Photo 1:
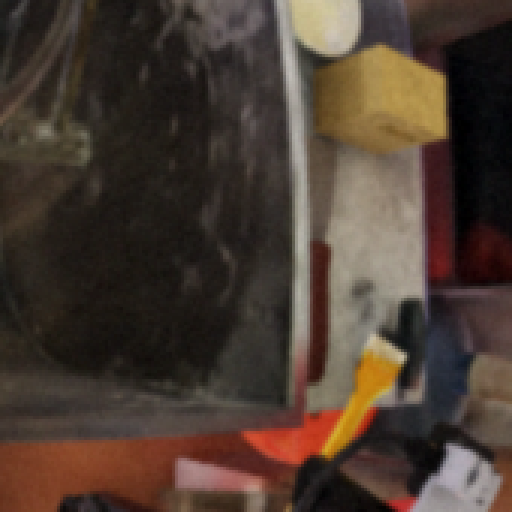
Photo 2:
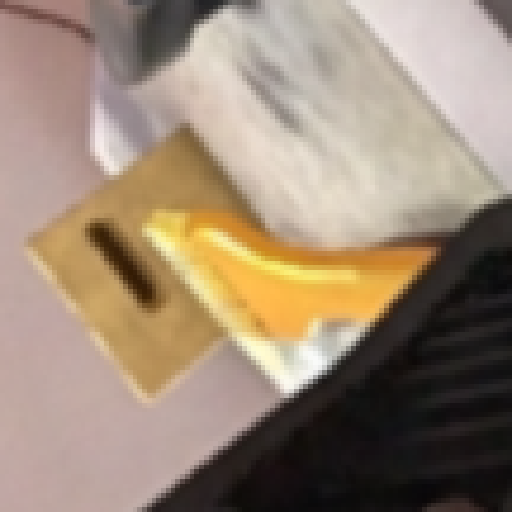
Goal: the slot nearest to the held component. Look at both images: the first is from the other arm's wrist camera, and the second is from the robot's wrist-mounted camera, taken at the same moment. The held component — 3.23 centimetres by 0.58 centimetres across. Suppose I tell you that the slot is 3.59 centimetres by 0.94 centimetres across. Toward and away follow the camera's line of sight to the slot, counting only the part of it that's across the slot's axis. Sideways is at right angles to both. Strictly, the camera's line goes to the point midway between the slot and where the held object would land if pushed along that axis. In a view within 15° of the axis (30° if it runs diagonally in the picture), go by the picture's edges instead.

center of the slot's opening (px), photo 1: x=399, y=133
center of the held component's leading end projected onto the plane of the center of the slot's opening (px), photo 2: x=126, y=272
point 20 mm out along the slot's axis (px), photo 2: x=135, y=263
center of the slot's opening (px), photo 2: x=128, y=263
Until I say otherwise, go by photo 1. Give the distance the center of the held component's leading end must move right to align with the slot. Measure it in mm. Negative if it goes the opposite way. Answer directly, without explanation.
-0.4
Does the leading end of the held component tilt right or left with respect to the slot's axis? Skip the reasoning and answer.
right
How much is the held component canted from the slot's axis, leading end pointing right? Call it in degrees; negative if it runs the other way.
21.4
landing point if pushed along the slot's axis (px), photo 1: x=400, y=132
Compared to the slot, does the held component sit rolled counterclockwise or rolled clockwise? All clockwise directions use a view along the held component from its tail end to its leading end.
counterclockwise
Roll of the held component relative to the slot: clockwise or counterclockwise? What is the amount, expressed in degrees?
6.2° counterclockwise
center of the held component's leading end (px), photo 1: x=389, y=344
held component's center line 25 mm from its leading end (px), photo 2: x=269, y=278
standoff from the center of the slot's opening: 129.0 mm
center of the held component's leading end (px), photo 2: x=197, y=274
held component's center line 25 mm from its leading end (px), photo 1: x=370, y=382
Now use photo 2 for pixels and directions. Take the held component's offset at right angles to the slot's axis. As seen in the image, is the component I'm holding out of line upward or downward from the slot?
downward
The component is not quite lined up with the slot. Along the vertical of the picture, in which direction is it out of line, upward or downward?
Downward
